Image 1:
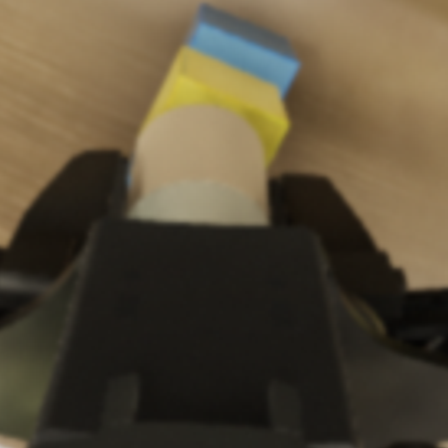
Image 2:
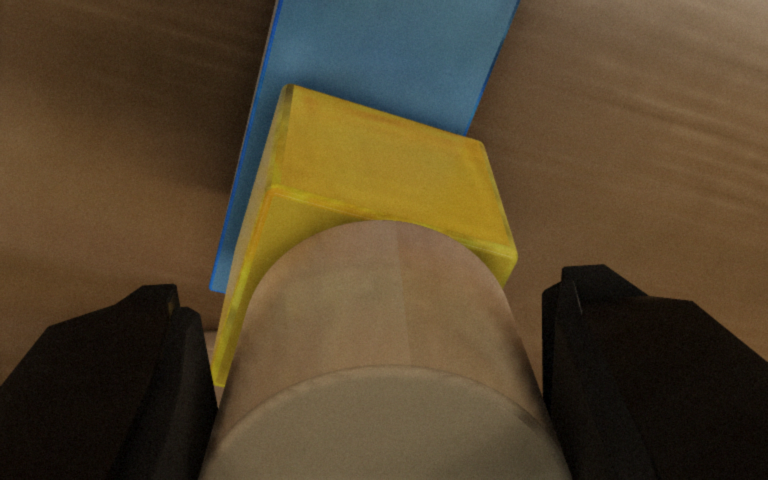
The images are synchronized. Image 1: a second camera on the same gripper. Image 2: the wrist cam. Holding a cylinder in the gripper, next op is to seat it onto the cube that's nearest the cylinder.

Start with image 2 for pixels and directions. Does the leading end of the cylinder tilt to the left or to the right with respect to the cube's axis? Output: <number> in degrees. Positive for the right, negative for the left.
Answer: +1

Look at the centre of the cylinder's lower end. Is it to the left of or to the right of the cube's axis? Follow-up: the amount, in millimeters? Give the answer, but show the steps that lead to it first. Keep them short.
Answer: Leading end at [378, 343], cube at [357, 324]
Gap along the axis ≈ 3.8 mm
Pushed straight on, it lands at [377, 322]
Its miss has a component of 20.4 px to the right
Scale that way ≈ 8.66 px/mm
Offset = 20.4 / 8.66 = 2.4 mm
Answer: 2.4 mm right

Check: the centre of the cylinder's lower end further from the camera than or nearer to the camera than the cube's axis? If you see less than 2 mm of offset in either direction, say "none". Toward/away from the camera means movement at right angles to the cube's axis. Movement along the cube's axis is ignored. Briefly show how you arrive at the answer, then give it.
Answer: Image 2: leading end at [378, 343], cube at [357, 324]
Image 1: leading end at [199, 158], cube at [209, 152]
Let g be the gap along the axis, d the offset away from image 2's camera, and s the offset to the right in image 2
s ≈ 2.4 mm
In image 2 it looks 2.2 mm out along the axis: 0.63 g + 0.78 d - 0.02 s = 2.2
In image 1 it looks 1.4 mm out along the axis: 0.38 g - 0.92 d - 0.1 s = 1.4
Solving: g = 3.8 mm, d = -0.2 mm
Answer: none

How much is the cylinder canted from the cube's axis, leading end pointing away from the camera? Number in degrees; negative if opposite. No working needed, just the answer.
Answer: +11
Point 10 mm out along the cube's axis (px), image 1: [209, 168]
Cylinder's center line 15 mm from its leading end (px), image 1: [197, 196]
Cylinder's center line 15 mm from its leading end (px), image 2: [382, 422]
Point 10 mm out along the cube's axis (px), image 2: [358, 384]
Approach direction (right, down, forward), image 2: [-0.04, -0.54, 0.84]
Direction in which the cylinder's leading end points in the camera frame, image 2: [-0.03, -0.37, 0.93]
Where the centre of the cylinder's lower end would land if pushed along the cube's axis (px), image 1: [199, 151]
